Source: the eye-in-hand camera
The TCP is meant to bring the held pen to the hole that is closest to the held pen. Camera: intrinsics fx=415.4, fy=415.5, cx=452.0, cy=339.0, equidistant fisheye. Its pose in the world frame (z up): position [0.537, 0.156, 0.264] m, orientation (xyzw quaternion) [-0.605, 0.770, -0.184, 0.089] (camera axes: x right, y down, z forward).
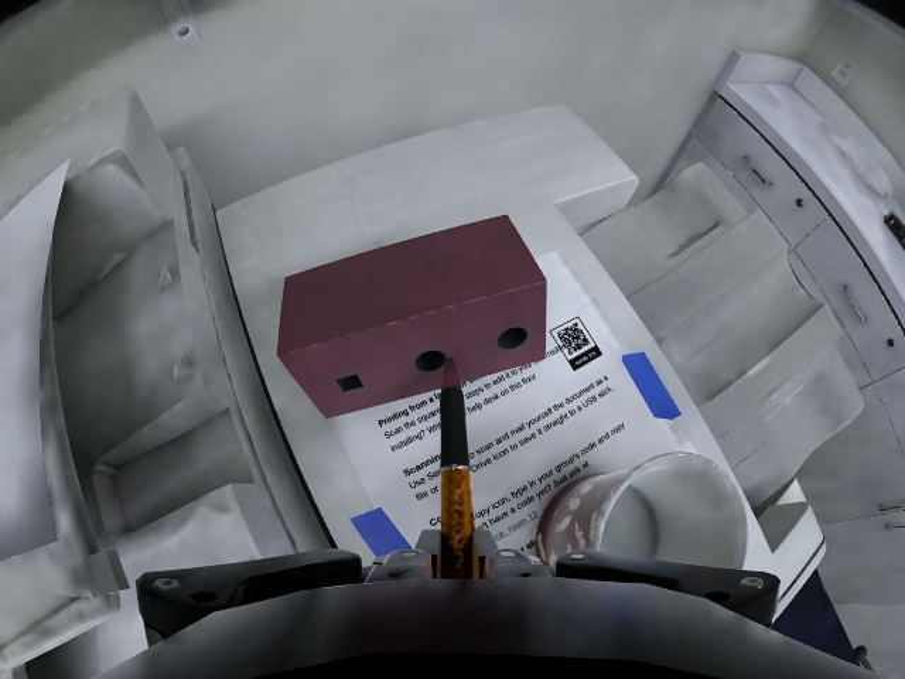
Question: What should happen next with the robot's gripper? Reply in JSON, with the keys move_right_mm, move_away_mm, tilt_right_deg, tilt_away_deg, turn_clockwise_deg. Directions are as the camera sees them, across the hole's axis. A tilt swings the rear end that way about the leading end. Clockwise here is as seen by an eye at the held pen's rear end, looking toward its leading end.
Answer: {"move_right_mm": -9.1, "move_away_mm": 2.4, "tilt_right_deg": 10, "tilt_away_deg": 0, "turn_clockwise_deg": 0}
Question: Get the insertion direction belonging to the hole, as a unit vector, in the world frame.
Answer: [0.94, -0.05, -0.33]
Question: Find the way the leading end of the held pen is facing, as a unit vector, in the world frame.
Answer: [0.93, -0.23, -0.30]
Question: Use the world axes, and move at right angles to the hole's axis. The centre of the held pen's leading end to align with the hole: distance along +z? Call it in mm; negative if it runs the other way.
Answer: -4
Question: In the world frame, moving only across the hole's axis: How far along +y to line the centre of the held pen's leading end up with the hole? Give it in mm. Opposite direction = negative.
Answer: 9
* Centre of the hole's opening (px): (430, 361)
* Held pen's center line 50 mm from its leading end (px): (454, 459)
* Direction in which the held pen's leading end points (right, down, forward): [-0.04, -0.76, 0.64]
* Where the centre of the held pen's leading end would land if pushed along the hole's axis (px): (448, 353)
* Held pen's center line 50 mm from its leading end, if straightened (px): (477, 455)
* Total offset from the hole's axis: 9 mm
